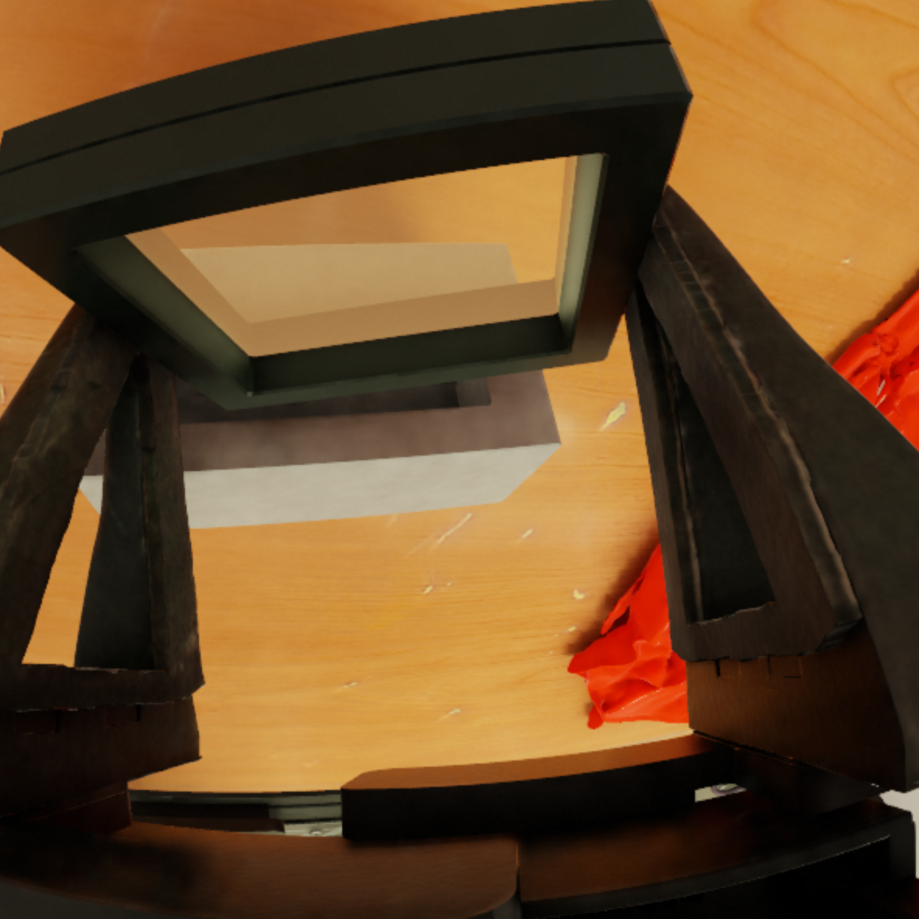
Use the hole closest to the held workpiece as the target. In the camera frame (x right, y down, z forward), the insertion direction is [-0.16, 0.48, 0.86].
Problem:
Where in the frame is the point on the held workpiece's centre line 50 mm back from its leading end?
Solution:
(343,204)
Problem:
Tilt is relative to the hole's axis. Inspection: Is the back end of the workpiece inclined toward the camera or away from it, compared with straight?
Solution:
The back end is inclined 14° toward the camera.
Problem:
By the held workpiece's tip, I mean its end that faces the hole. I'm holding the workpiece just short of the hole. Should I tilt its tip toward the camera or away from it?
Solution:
Toward the camera.
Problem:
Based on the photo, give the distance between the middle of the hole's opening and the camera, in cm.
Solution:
13.9 cm
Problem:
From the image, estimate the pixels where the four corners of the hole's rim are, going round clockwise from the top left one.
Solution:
(139,356), (477,341), (492,405), (138,426)
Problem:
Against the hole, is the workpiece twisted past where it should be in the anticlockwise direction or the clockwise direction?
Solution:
clockwise
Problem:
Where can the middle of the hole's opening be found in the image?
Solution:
(316,381)
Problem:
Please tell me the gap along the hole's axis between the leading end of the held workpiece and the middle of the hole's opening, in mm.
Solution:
18.1 mm
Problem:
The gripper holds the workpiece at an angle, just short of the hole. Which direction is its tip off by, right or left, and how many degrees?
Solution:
Right, 17 degrees
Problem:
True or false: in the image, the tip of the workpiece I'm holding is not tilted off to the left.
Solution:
True
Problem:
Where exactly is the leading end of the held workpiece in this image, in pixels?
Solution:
(407,352)
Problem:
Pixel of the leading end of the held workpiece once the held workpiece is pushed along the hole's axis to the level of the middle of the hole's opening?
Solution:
(390,395)
